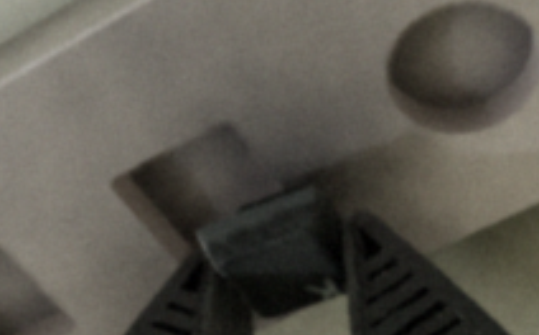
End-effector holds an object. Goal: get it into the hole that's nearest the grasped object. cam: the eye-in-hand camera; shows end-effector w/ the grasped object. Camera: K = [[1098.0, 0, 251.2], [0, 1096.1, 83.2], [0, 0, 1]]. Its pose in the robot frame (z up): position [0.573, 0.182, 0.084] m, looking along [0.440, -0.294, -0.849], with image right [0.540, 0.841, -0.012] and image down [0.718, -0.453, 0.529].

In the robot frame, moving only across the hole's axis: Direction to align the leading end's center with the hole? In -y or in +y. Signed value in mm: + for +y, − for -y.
-8.7
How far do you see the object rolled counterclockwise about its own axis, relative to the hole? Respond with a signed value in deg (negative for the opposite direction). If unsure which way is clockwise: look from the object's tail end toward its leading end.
-4
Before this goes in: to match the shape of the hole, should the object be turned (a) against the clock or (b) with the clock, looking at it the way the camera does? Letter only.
a
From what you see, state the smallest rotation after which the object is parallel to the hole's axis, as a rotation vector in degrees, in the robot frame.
[-4, -7, 0]
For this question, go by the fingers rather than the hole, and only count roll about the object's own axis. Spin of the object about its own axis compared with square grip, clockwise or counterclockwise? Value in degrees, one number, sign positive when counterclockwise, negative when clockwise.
9
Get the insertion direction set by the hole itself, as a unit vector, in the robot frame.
[0.00, 0.00, -1.00]
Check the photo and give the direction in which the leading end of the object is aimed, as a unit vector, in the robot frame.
[-0.12, 0.08, -0.99]
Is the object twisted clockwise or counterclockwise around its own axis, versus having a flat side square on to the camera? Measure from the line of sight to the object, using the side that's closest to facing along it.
counterclockwise
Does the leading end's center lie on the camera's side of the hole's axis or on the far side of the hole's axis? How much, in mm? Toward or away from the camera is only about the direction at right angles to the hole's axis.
far side, 0.4 mm
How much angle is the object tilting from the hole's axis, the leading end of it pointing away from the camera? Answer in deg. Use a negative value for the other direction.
-8
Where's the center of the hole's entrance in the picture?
(207, 200)
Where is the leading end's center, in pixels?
(286, 219)
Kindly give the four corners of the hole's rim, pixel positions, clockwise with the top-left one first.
(106, 182), (227, 117), (306, 218), (188, 275)
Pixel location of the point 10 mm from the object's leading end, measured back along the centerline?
(287, 276)
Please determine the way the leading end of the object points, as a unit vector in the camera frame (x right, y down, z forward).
[0.01, -0.64, 0.77]
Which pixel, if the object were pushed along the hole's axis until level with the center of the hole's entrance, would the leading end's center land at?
(285, 204)
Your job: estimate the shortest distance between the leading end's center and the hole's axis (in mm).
10.8 mm
